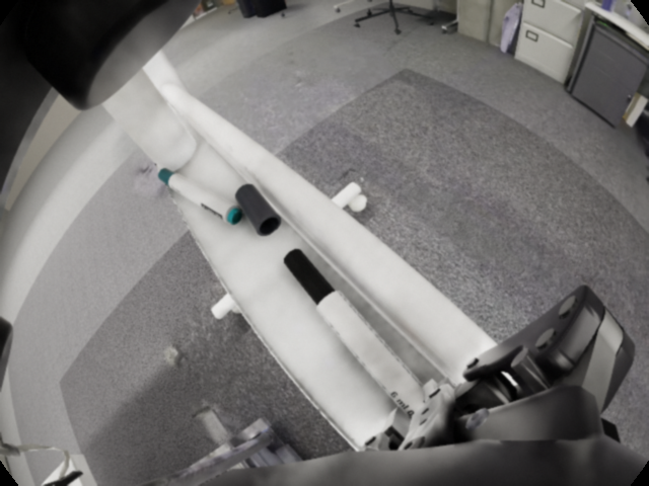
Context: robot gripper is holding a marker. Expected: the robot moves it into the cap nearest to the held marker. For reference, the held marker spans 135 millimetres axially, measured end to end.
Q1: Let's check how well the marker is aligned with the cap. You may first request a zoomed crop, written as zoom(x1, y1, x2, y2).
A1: zoom(230, 160, 360, 290)
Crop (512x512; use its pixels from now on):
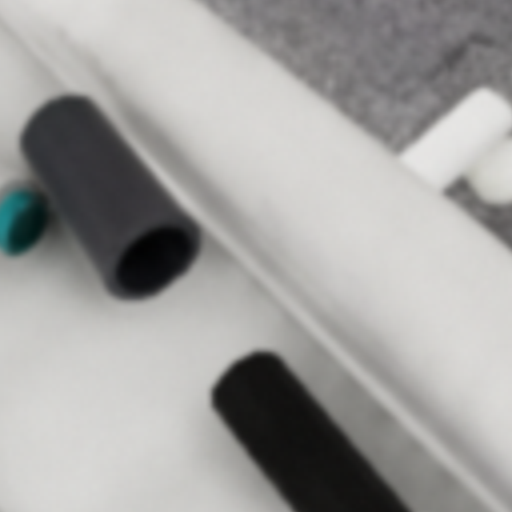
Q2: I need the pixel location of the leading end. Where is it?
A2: (244, 380)
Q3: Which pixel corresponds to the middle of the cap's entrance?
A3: (152, 258)
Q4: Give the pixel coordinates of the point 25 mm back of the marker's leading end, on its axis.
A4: (334, 490)
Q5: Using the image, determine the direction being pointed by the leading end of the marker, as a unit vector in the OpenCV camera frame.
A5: [-0.60, -0.65, 0.46]
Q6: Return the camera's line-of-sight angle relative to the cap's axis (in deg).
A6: 53°
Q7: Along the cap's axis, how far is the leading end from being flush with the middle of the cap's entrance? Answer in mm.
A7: 30.2 mm
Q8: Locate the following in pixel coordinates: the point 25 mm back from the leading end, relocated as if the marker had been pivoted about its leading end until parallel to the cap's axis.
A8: (331, 493)
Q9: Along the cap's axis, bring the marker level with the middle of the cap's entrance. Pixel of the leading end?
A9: (156, 262)
